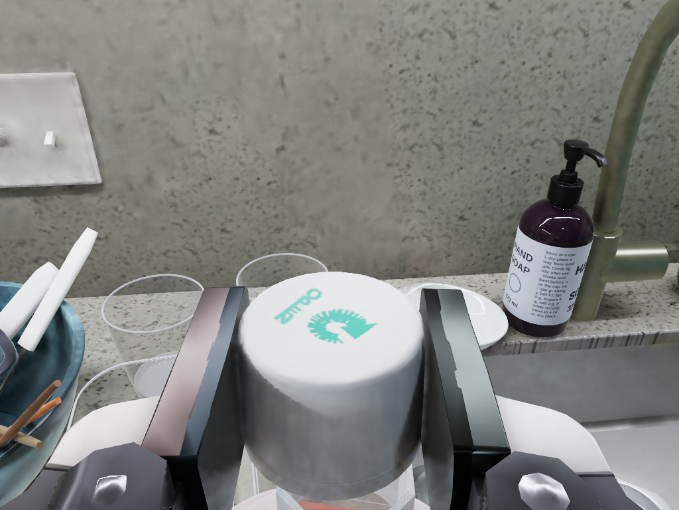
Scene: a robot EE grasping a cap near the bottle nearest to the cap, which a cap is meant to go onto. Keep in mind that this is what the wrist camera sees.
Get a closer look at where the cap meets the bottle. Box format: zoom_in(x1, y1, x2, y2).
zoom_in(160, 200, 470, 510)
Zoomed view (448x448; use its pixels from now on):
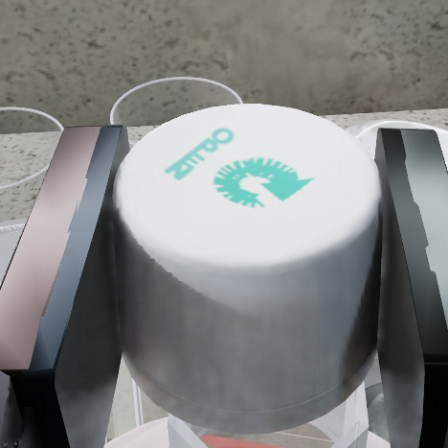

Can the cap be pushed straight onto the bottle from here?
Not yet. Move the cap 2.5 mm right and 1.9 mm closer to the camera. Then push it straight on.
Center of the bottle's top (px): [268, 388]
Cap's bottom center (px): [249, 318]
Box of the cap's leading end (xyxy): [119, 230, 379, 436]
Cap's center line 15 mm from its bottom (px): [248, 228]
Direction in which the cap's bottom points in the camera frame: [0.00, 0.86, 0.52]
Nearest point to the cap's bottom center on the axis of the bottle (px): [269, 331]
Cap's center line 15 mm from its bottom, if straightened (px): [250, 229]
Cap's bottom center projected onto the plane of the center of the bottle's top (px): [249, 375]
